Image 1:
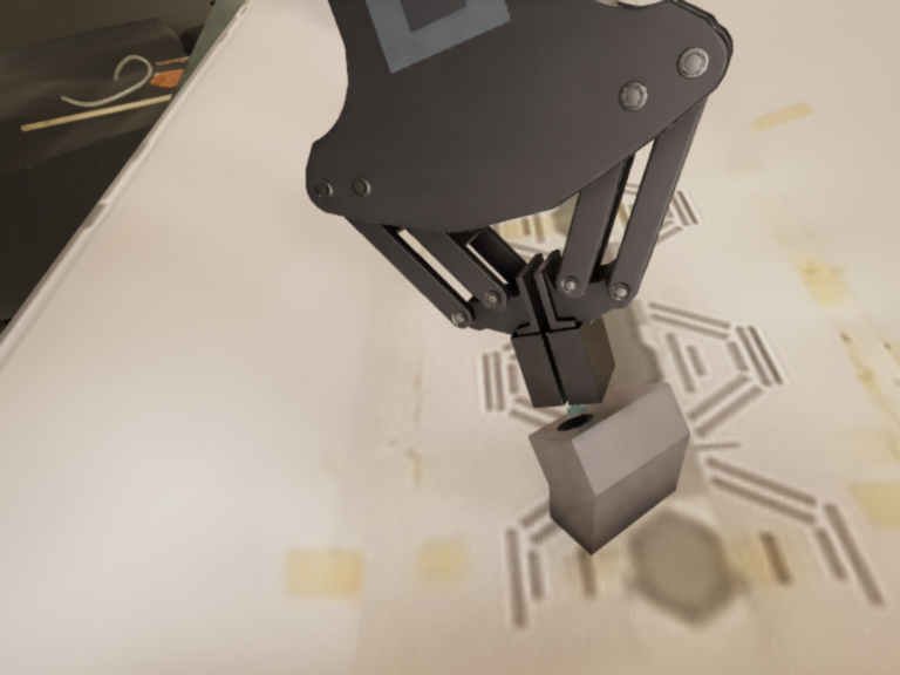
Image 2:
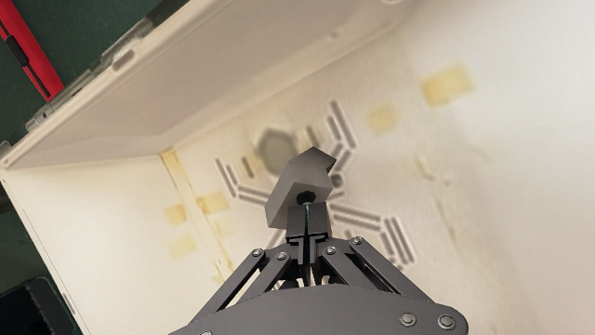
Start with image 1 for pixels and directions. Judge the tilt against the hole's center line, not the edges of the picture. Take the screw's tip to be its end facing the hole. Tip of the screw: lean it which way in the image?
Right
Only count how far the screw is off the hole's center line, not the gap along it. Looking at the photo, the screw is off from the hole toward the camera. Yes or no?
No
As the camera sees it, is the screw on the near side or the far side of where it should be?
the far side
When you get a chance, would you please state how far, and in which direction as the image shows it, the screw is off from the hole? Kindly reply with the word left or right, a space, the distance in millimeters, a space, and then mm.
right 1 mm
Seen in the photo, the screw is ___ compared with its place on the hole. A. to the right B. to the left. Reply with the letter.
A
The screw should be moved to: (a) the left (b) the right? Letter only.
a
